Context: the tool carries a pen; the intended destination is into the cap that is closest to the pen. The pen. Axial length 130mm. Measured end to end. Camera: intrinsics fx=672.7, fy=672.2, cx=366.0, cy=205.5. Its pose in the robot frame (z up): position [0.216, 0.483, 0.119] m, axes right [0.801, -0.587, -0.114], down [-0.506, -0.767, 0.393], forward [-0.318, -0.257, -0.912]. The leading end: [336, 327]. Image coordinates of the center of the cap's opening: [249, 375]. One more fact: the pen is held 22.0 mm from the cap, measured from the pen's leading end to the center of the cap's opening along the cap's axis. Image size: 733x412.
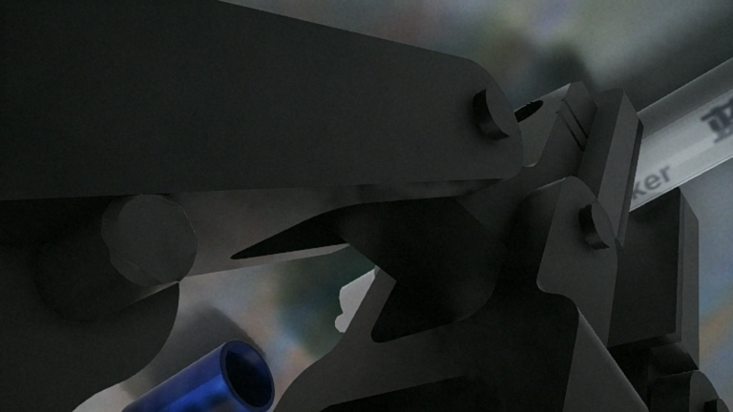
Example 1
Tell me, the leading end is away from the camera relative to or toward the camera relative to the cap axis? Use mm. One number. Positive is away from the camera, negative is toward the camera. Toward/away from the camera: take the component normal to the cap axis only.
0.6
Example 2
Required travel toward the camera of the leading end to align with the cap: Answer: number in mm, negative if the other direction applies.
0.6
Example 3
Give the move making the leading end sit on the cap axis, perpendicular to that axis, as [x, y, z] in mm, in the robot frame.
[0.0, 0.7, 0.4]
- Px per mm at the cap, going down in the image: 5.0
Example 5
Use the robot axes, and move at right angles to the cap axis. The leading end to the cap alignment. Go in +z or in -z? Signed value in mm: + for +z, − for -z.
0.4
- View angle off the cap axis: 56°
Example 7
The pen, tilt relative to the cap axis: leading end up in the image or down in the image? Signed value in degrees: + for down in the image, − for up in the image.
-1
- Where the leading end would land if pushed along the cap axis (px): [251, 376]
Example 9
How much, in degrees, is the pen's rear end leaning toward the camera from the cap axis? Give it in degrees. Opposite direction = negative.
0
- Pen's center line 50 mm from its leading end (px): [569, 198]
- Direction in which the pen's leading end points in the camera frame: [-0.81, 0.50, 0.31]
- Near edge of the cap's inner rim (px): [231, 385]
